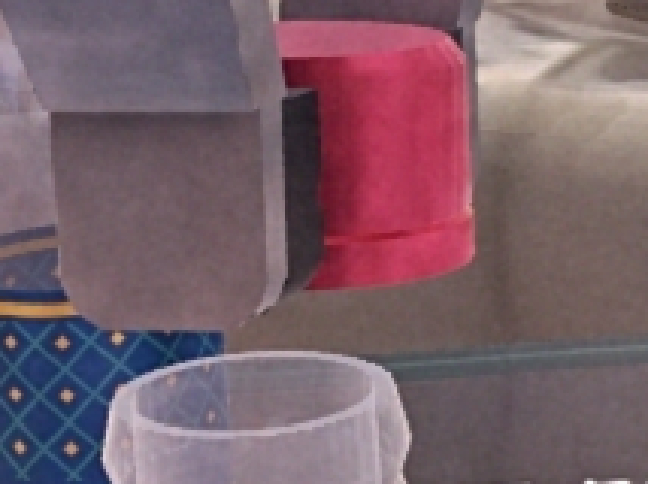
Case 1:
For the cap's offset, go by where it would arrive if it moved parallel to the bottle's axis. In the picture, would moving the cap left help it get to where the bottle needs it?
Yes
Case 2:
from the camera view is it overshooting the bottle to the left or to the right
to the right
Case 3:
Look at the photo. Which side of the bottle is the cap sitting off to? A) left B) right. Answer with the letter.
B
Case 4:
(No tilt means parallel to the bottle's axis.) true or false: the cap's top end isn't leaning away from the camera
false
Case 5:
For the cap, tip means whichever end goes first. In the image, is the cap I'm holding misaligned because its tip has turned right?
No
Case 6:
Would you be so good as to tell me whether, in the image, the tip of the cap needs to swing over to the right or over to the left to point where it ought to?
It needs to swing 3° over to the right.
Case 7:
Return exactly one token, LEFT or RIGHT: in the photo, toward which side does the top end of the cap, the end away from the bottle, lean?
RIGHT
